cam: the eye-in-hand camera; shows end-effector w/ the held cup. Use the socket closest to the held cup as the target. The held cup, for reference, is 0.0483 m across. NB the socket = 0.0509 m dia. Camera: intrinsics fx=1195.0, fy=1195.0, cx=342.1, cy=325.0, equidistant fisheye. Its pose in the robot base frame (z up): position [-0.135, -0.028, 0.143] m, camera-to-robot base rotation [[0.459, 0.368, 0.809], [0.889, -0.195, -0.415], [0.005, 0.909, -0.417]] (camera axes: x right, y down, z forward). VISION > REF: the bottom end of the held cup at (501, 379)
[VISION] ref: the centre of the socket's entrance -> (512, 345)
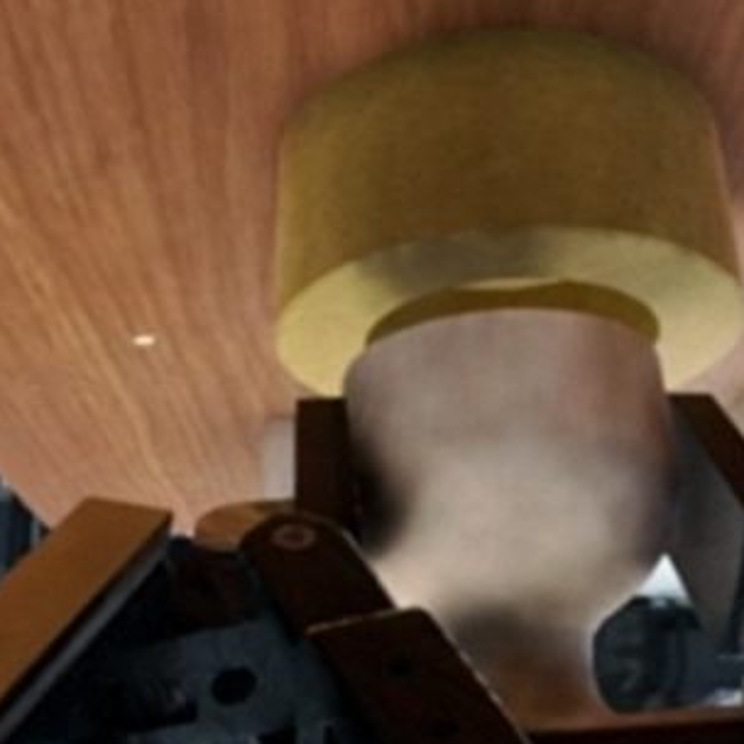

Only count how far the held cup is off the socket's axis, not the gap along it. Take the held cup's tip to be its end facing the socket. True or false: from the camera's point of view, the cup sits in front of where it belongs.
True

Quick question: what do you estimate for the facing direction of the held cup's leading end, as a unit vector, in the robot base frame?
[0.02, -0.02, -1.00]

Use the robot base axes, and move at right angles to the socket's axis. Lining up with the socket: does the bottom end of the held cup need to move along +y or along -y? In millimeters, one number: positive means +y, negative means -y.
-7

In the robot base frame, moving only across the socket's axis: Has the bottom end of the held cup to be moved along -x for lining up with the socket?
no

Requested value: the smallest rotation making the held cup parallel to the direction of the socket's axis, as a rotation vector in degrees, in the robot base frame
[1, 1, 0]

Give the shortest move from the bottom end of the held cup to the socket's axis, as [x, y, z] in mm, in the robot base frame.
[26.9, -6.9, 0.0]
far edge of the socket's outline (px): (515, 398)
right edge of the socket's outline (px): (660, 335)
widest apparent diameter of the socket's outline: 297 px
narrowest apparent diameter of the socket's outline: 119 px
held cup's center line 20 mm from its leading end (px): (510, 512)
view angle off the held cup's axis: 67 degrees
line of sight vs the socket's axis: 67 degrees
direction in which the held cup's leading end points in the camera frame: [-0.01, -0.90, 0.44]
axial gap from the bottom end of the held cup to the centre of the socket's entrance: 17 mm
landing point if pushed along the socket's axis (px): (494, 273)
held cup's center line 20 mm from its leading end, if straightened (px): (509, 513)
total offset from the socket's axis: 28 mm
